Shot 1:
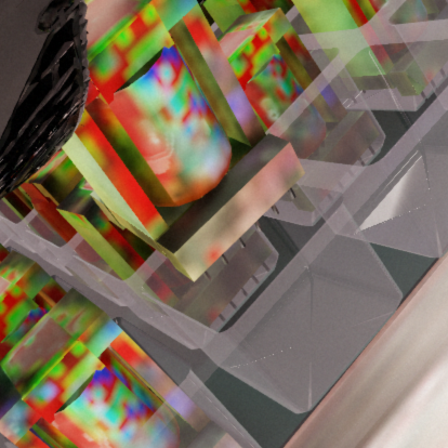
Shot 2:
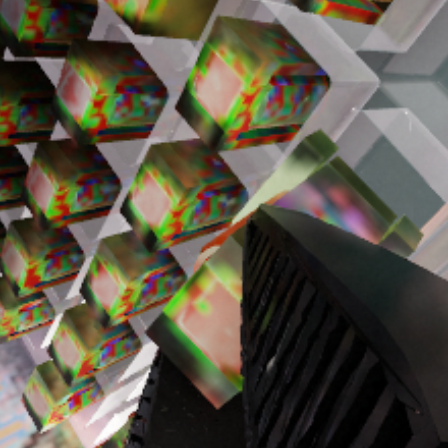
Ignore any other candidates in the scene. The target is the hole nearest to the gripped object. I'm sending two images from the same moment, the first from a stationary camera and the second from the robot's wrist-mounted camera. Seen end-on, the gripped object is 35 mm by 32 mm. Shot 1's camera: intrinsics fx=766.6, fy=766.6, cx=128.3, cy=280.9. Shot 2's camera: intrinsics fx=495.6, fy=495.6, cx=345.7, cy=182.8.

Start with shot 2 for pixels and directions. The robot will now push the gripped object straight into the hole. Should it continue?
Not yet. Tilt the gripped object's back end 12° up in the image and 6° farther from the camera, pivoting on its leading end. Twist it 4° counterclockwise, as seen from its back end. Then slide it straight in.
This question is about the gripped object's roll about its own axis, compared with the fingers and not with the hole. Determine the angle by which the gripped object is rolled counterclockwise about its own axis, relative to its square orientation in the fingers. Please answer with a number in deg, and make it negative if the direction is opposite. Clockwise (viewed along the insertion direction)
-5
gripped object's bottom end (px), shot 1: (210, 213)
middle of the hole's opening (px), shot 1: (234, 246)
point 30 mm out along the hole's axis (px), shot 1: (156, 151)
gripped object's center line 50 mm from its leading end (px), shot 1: (94, 33)
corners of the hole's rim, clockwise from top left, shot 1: (243, 175), (349, 194), (222, 336), (137, 290)
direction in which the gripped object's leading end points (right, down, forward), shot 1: [0.49, 0.59, 0.64]
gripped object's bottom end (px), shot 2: (338, 213)
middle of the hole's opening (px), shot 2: (358, 205)
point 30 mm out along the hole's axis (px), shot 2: (291, 232)
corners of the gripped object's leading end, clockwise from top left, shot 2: (326, 138), (414, 227), (349, 281), (270, 200)
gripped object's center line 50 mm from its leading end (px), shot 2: (229, 323)
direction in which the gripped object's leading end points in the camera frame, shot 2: [0.36, -0.33, 0.87]
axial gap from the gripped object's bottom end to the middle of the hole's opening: 10.6 mm
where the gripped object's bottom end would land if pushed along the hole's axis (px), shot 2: (359, 204)
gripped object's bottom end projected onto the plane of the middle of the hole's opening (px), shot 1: (236, 245)
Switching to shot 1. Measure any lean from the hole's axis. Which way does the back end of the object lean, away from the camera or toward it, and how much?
Toward the camera, 13 degrees.
